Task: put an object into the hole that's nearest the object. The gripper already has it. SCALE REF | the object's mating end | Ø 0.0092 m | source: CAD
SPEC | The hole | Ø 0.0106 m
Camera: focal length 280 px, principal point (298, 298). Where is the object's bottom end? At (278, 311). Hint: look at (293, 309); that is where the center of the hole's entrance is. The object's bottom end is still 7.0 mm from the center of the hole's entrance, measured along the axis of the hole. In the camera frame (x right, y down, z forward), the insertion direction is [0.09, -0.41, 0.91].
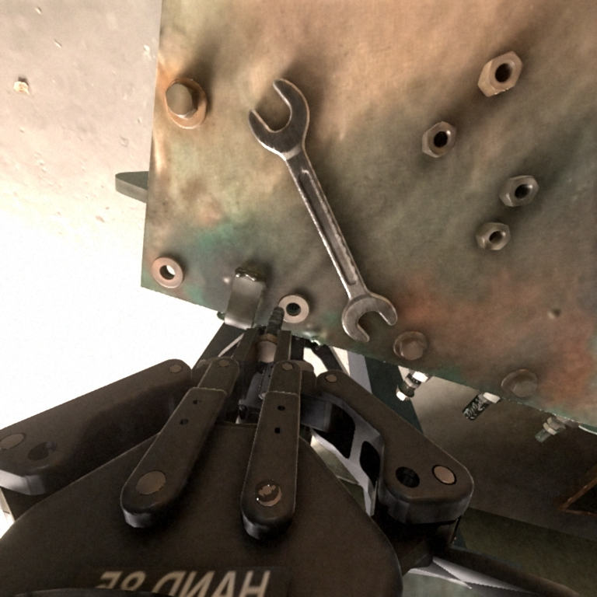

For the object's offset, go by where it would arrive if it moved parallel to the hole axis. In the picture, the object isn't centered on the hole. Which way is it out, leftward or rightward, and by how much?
Leftward, 10 mm
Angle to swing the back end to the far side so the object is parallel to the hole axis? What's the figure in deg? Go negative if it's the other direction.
-0.9
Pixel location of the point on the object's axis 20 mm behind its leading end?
(274, 326)
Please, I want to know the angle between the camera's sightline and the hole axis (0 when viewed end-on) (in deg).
27.1
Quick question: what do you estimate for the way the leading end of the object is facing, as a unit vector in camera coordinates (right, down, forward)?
[0.08, -0.43, 0.90]
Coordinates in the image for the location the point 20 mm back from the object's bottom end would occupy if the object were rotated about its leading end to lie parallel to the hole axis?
(273, 326)
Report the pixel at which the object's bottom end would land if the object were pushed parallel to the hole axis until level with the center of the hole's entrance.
(280, 307)
